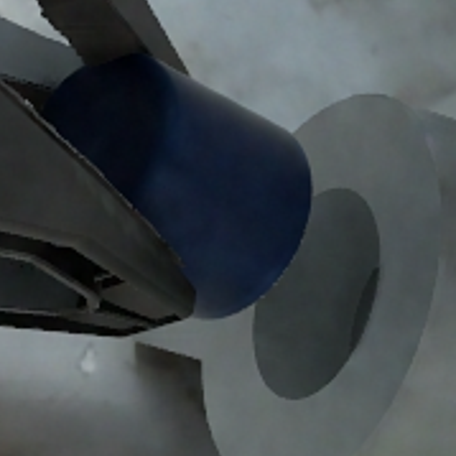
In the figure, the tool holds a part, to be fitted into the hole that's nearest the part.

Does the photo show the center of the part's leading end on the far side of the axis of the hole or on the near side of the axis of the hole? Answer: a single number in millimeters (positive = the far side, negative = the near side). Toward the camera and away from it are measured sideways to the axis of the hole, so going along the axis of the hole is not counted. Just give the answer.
-0.4

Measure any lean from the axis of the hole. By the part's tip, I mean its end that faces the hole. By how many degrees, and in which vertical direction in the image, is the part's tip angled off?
7° down

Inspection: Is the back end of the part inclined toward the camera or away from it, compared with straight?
The back end is inclined 13° toward the camera.

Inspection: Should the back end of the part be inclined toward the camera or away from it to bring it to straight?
The back end should be inclined 13° away from the camera.

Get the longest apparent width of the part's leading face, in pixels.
212 px

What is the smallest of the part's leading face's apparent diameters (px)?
140 px

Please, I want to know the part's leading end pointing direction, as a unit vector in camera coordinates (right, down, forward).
[0.74, 0.34, 0.58]

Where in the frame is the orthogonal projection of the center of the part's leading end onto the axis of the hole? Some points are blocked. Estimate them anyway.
(217, 263)

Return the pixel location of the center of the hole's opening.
(314, 293)

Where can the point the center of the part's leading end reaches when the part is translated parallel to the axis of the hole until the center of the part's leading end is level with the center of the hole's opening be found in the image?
(329, 251)

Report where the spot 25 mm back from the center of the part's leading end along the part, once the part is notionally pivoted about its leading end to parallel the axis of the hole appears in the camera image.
(56, 165)

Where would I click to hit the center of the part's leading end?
(232, 221)

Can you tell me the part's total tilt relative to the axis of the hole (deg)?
15°

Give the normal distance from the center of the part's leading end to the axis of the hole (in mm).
5.6 mm
